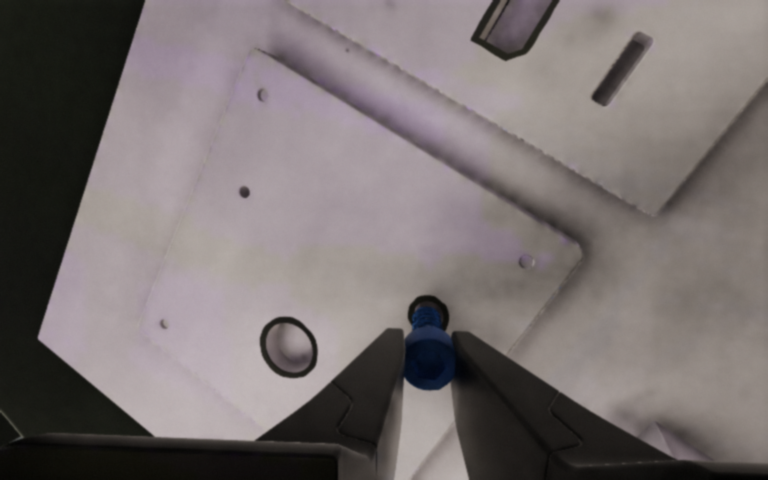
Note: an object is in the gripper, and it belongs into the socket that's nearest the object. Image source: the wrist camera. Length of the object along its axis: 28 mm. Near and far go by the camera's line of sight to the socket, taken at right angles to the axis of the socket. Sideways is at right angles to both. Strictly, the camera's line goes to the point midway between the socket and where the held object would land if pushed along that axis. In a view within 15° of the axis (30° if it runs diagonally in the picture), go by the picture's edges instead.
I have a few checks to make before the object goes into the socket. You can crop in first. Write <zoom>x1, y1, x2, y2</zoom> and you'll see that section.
<zoom>370, 270, 480, 380</zoom>
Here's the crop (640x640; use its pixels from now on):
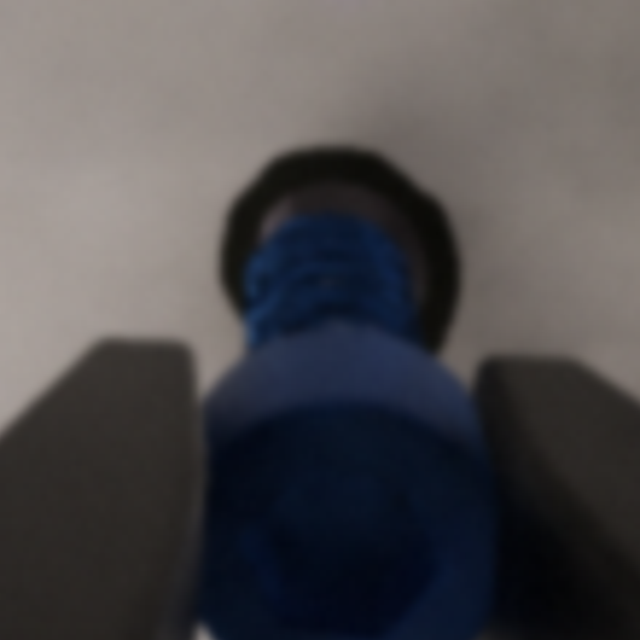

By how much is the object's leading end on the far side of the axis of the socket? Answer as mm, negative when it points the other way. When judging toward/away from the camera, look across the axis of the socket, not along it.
0.2

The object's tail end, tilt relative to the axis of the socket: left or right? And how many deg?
Right, 11.8°
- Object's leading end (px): (328, 286)
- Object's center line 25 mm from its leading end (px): (342, 523)
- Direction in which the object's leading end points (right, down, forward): [0.07, -0.20, 0.98]
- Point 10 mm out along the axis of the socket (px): (295, 343)
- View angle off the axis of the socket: 23.3°
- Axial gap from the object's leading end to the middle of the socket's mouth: 2.0 mm
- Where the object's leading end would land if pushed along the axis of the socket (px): (336, 272)
